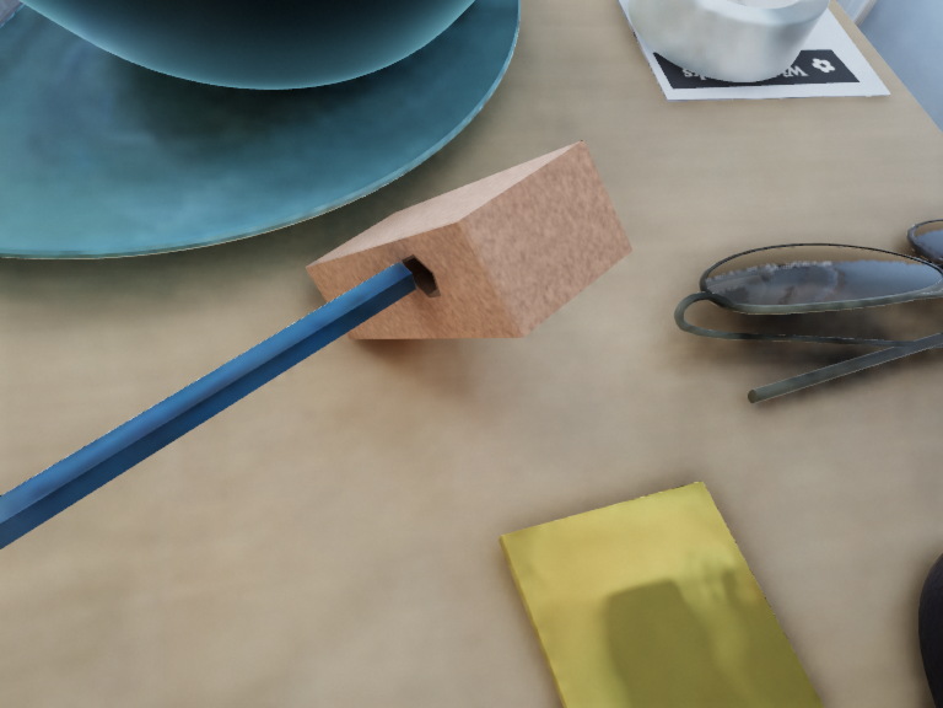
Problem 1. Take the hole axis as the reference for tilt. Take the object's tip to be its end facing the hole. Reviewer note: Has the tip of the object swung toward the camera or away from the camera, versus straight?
The tip has swung 4° away from the camera.
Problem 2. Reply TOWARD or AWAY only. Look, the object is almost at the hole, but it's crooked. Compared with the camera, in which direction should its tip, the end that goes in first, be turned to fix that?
TOWARD
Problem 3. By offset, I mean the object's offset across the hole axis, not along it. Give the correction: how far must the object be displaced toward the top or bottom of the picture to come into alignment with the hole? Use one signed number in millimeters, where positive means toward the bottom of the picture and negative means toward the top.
+2.0 mm
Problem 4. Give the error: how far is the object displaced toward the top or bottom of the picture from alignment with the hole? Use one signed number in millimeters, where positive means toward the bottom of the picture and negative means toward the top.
-2.0 mm
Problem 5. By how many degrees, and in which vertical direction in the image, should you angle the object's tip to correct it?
2° up
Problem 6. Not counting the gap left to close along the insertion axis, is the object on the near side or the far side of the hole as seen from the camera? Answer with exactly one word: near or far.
far
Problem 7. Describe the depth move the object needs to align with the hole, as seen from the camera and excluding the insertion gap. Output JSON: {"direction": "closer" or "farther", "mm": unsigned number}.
{"direction": "closer", "mm": 5.1}
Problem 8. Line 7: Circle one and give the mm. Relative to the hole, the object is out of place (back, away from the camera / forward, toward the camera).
Back, away from the camera, 5.1 mm
